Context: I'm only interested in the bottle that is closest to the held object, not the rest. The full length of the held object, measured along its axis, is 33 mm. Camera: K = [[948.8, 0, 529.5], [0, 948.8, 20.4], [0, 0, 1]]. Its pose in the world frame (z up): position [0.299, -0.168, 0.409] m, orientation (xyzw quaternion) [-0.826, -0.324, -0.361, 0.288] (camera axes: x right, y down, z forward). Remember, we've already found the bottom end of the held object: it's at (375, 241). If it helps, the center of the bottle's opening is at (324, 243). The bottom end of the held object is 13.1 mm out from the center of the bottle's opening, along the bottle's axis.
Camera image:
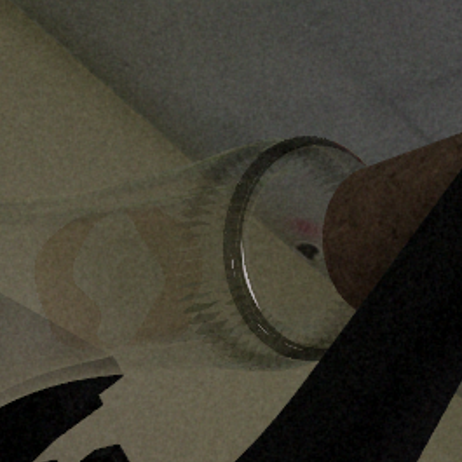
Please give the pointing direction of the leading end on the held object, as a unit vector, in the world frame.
[0.00, 0.01, -1.00]

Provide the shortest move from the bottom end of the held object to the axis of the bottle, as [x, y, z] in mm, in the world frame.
[2.1, 3.1, 0.0]

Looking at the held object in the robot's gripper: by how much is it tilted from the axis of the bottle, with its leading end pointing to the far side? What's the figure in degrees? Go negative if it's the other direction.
0

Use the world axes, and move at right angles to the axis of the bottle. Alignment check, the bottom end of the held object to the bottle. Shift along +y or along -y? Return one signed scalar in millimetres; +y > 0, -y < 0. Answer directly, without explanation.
3

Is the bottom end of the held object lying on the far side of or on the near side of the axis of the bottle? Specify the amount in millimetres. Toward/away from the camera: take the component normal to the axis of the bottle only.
4 mm to the near side

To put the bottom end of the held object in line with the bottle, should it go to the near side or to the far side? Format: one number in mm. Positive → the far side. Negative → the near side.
4

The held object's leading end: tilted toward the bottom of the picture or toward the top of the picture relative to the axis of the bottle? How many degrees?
0°

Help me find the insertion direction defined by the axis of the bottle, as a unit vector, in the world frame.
[0.00, 0.00, -1.00]

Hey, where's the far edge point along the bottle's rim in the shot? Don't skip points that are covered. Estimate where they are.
(387, 233)

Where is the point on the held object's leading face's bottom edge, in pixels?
(383, 317)

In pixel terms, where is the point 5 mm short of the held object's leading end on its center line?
(405, 236)

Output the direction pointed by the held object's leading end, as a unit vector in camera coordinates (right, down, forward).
[-0.78, 0.24, 0.58]

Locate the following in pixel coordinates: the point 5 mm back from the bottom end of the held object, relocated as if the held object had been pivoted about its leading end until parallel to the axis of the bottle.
(405, 236)

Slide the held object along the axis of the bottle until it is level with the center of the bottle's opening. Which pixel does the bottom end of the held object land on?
(301, 252)
